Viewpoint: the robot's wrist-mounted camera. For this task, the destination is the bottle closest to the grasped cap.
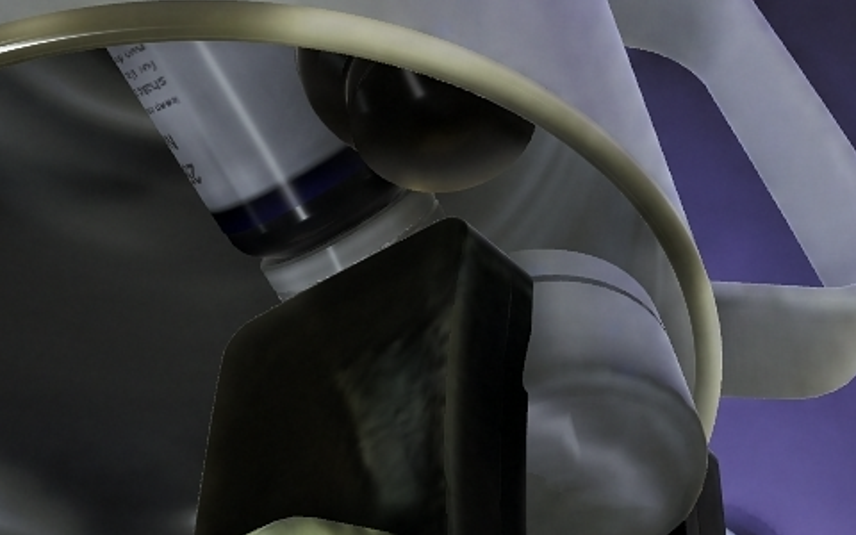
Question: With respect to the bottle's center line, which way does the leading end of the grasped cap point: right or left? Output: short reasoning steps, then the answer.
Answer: Leading end at [519, 363]
10 mm back along its center line: [549, 458]
If it were straight, that would be at [542, 466]
The difference has a component of 8.7 px right
At about 14.67 px/mm, that's 8.7 / 14.67 = 0.6 mm
Its rear end leans asin(0.6 / 10) = 3° that way, so its leading end points left
Answer: Left
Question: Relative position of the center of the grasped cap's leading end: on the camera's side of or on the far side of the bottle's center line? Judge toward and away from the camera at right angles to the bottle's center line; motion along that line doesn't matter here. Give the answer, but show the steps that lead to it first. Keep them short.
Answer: Leading end at [519, 363], bottle at [445, 119]
Gap along the axis ≈ 28.4 mm
Pushed straight on, it lands at [469, 131]
Its miss has a component of 16.0 px away from the camera
Scale that way ≈ 9.36 px/mm
Offset = 16.0 / 9.36 = 1.7 mm
Answer: Far side
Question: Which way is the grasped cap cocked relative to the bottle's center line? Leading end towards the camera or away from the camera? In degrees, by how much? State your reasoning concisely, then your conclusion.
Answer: Leading end at [519, 363]
10 mm back along its center line: [549, 458]
If it were straight, that would be at [542, 466]
The difference has a component of 5.1 px towards the camera
At about 9.52 px/mm, that's 5.1 / 9.52 = 0.5 mm
Its rear end leans asin(0.5 / 10) = 3° that way, so its leading end points away from the camera
Answer: Away, 3°
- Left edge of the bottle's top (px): [351, 138]
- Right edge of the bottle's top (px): [537, 101]
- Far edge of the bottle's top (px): [460, 191]
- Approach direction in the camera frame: [-0.19, -0.66, 0.72]
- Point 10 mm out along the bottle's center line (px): [459, 192]
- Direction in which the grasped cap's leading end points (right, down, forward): [-0.25, -0.61, 0.75]
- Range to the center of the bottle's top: 13.5 cm
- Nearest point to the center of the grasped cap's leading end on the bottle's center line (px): [491, 352]
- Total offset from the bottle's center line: 2.5 mm
